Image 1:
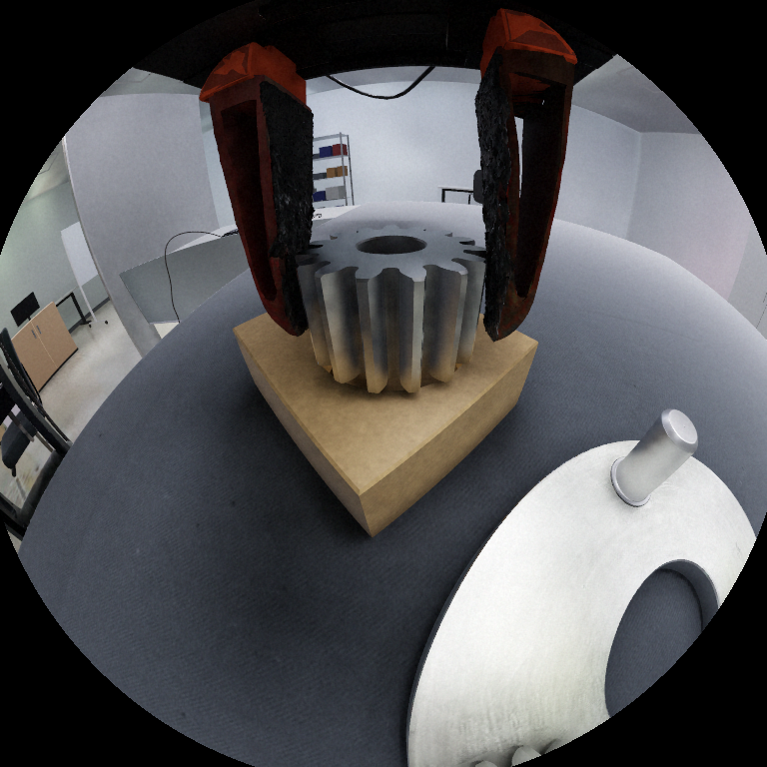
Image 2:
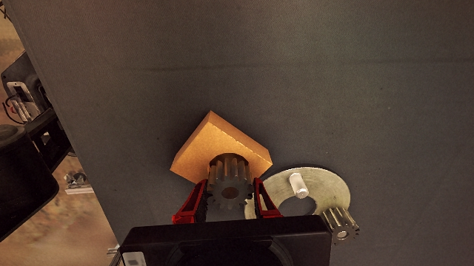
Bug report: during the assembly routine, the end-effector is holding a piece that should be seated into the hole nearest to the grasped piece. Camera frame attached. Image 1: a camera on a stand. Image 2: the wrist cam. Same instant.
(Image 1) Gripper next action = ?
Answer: Move the piece 0.32 cm away from the camera. Then guide it straight in.
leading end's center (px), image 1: (393, 337)
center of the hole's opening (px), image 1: (392, 337)
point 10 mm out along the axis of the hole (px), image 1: (391, 305)
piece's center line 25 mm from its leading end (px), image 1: (391, 244)
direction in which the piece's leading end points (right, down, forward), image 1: [0.04, 0.72, 0.70]
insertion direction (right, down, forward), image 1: [0.05, 0.73, 0.68]
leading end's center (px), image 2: (230, 174)
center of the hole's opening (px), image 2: (229, 170)
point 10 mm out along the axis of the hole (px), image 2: (229, 177)
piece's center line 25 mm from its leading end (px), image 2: (230, 193)
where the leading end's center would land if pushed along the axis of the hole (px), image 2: (229, 173)
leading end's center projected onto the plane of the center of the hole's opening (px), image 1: (393, 343)
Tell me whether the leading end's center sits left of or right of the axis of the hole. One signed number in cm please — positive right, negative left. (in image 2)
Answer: 0.09
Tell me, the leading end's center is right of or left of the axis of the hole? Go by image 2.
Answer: right
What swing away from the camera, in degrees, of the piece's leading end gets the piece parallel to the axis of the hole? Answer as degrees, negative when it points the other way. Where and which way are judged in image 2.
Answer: 1
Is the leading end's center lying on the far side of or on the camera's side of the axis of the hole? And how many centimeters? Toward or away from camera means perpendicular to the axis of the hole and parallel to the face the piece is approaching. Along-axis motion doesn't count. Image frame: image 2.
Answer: far side, 0.31 cm
